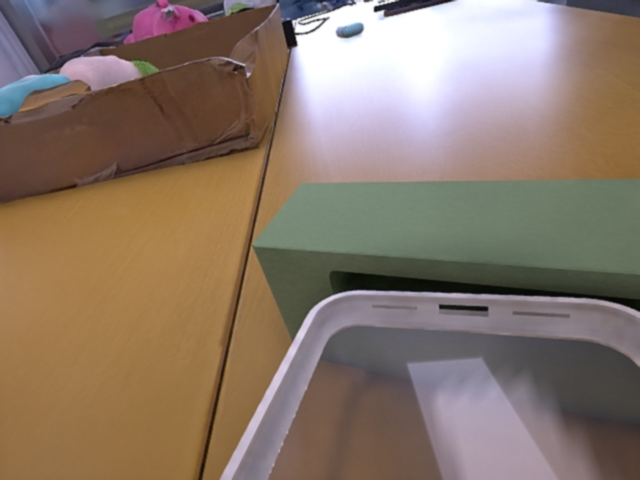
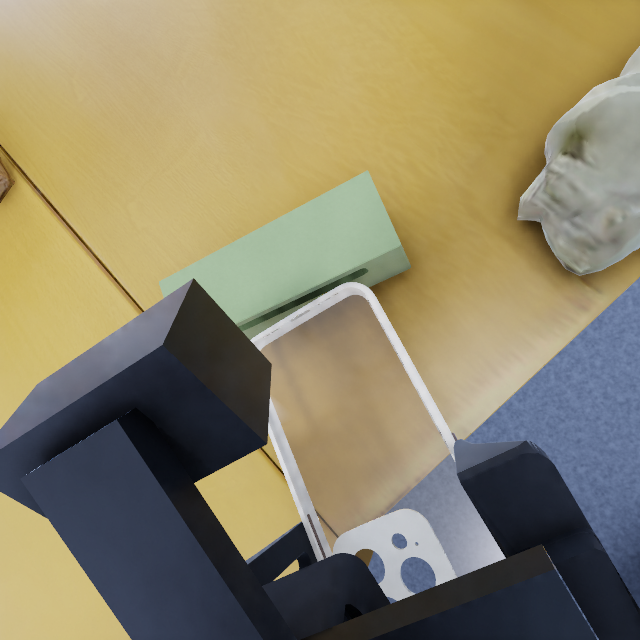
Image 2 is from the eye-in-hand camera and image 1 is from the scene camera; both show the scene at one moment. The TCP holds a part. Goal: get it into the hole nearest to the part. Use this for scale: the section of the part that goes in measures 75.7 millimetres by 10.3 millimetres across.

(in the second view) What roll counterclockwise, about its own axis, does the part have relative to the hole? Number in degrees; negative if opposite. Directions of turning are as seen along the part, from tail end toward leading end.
0
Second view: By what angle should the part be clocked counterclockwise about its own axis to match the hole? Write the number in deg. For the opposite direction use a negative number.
0
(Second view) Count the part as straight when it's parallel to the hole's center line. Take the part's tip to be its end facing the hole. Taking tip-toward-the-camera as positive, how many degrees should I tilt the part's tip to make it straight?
11 degrees
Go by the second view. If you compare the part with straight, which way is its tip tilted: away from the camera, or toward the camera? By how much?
Away from the camera, 11 degrees
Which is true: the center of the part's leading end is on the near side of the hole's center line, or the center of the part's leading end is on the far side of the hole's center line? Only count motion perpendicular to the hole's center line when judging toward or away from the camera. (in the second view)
near side
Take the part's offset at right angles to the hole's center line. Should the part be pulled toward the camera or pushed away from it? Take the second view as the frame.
pushed
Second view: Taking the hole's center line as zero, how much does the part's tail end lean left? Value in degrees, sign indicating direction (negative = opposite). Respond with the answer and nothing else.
-3
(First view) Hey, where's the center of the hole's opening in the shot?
[466, 301]
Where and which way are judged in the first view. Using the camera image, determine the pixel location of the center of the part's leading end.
[462, 305]
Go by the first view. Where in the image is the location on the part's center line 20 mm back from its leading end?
[462, 363]
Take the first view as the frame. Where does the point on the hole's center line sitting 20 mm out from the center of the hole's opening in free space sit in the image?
[457, 364]
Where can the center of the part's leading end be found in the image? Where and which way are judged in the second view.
[298, 312]
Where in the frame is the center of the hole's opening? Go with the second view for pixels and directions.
[297, 302]
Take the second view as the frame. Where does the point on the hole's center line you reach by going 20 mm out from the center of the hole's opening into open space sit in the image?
[311, 337]
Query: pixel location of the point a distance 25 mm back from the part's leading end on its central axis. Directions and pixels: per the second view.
[318, 355]
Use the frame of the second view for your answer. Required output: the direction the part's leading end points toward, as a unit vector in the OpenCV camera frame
[-0.41, -0.84, 0.36]
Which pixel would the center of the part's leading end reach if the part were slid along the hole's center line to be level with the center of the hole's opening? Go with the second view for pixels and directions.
[293, 301]
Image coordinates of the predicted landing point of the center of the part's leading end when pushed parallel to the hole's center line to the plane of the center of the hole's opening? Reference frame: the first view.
[464, 288]
